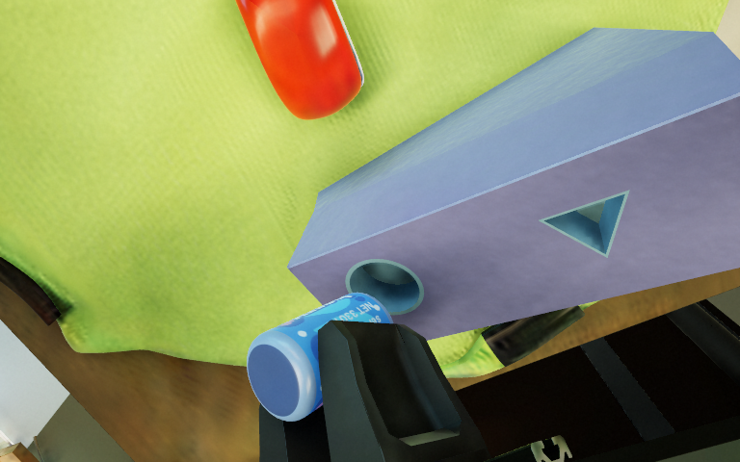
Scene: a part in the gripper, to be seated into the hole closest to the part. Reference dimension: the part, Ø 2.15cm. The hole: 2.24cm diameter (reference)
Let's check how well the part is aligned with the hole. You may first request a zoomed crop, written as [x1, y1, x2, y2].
[160, 102, 520, 462]
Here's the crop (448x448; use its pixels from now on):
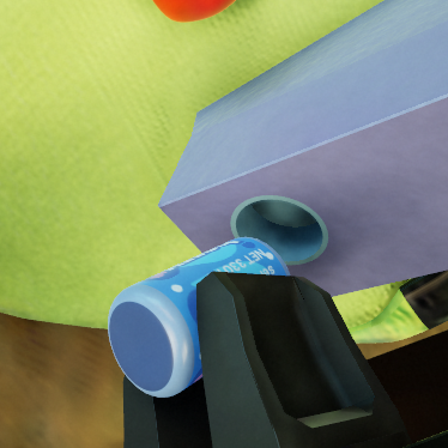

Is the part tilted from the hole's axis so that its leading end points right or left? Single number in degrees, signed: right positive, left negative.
29

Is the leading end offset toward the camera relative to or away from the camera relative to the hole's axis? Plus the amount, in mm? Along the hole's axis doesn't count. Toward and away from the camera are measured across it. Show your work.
Leading end at (260, 278), hole at (278, 232)
Gap along the axis ≈ 16.0 mm
Pushed straight in, it lands at (273, 228)
Its miss has a component of 1.8 px toward the camera
Scale that way ≈ 2.67 px/mm
Offset = 1.8 / 2.67 = 0.7 mm
Answer: 0.7 mm toward

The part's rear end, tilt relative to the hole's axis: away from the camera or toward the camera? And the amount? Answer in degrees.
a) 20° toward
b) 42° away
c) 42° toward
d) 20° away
a
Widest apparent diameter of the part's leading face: 90 px
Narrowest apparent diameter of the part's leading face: 64 px
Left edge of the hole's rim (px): (235, 220)
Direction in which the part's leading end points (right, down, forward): [0.59, -0.18, 0.79]
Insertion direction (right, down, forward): [0.21, -0.64, 0.74]
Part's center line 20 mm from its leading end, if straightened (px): (240, 354)
